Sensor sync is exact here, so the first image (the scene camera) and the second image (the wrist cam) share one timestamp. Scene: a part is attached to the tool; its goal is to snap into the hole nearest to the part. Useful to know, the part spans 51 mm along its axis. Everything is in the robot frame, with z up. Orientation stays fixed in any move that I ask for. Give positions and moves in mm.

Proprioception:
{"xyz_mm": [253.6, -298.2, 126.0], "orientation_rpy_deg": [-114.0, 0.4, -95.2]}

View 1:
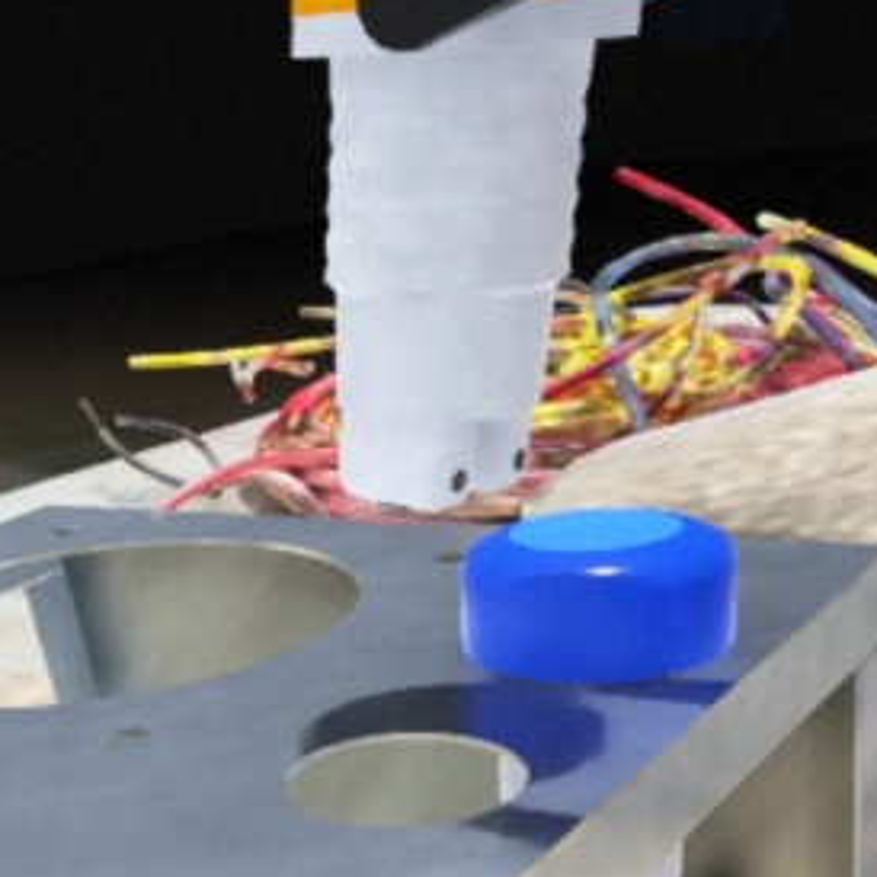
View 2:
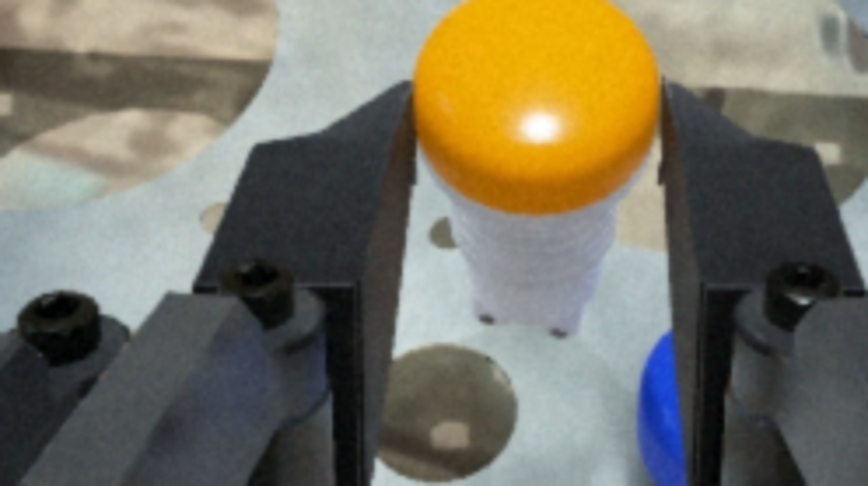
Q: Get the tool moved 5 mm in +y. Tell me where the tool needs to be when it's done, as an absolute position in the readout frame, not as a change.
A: [253.6, -293.2, 126.0]
